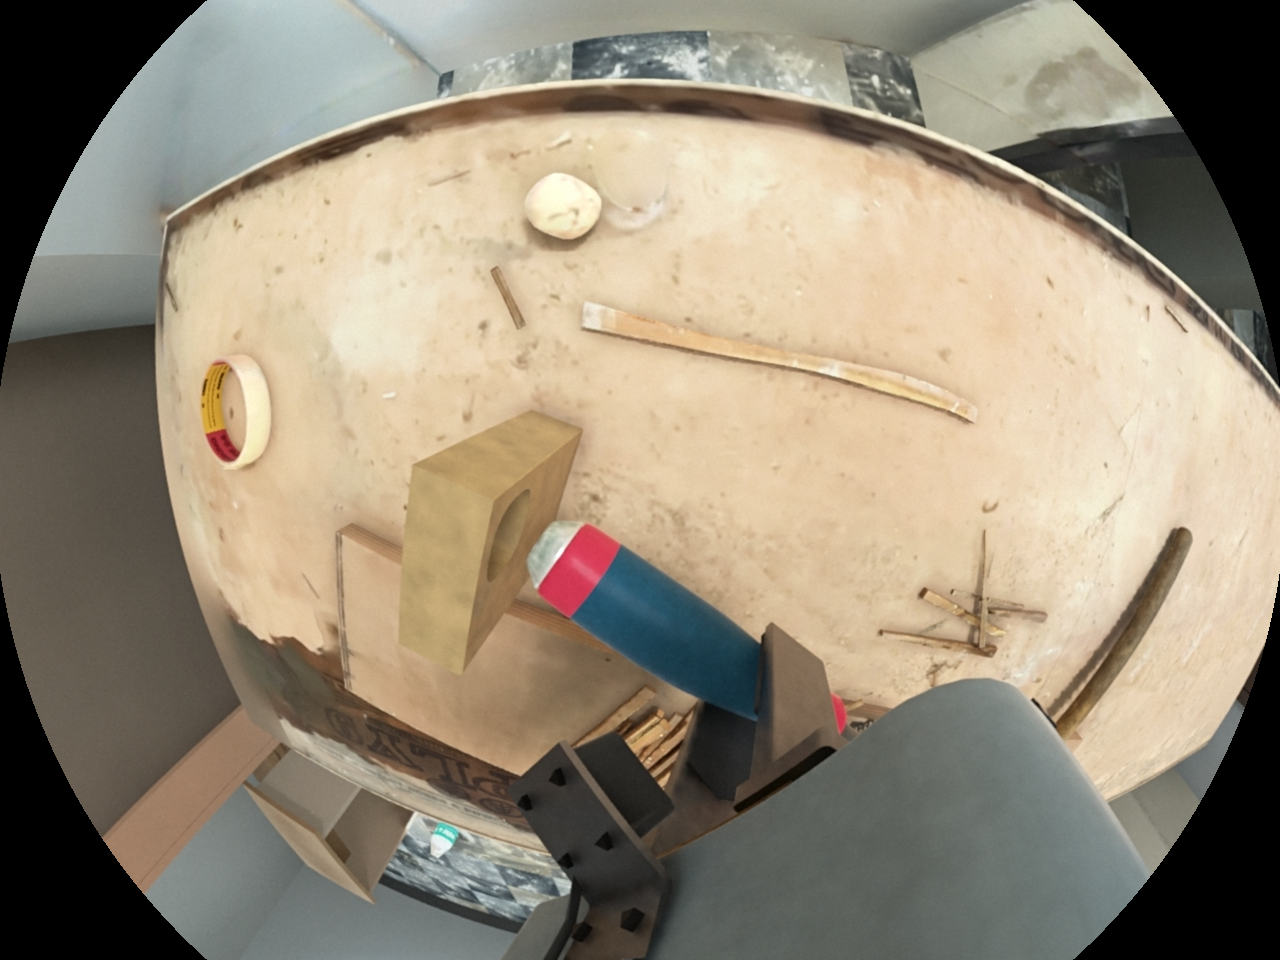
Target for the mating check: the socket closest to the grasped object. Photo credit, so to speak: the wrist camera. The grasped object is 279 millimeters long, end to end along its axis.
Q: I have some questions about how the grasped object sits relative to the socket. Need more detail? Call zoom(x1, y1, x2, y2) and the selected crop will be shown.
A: zoom(350, 320, 800, 770)
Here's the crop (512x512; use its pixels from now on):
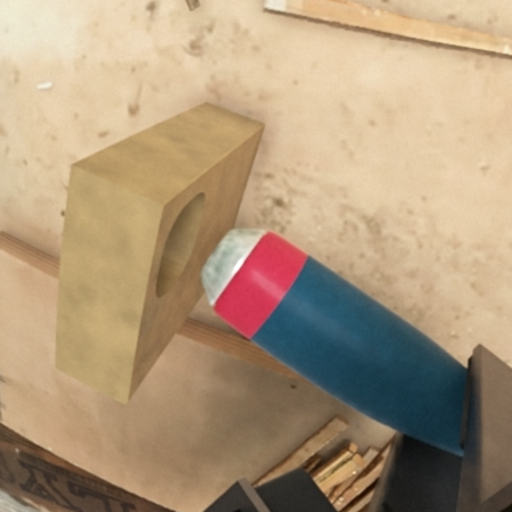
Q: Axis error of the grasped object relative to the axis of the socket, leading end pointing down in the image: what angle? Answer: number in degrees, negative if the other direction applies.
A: -14
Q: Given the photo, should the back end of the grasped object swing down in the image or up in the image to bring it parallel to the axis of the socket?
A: Up
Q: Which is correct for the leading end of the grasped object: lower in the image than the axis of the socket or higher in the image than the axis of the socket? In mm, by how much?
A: Higher, 3 mm
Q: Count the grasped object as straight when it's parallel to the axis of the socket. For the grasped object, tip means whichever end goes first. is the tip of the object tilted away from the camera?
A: no
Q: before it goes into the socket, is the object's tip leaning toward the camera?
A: yes
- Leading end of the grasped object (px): (214, 250)
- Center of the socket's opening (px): (181, 244)
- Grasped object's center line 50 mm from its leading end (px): (341, 339)
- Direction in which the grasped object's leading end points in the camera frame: [-0.81, -0.59, -0.03]
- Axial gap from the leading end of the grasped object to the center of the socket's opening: 11 mm
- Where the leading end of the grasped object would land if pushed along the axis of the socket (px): (184, 237)
